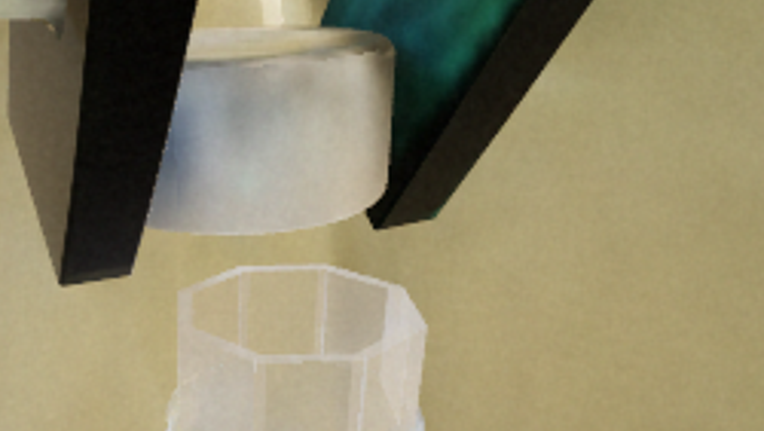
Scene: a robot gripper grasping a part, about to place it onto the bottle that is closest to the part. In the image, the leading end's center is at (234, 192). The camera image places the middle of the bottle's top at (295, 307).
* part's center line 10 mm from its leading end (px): (233, 86)
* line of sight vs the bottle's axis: 66°
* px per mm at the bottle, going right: 11.1
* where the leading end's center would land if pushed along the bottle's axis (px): (233, 273)
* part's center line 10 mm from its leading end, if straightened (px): (234, 86)
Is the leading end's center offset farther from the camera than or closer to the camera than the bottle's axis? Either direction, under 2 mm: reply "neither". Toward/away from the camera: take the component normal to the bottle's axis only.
farther
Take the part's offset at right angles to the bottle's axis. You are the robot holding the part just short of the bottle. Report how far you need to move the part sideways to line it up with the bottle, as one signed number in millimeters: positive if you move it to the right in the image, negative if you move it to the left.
+6.0 mm
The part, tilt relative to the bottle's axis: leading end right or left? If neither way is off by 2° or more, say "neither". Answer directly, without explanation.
neither
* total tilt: 1°
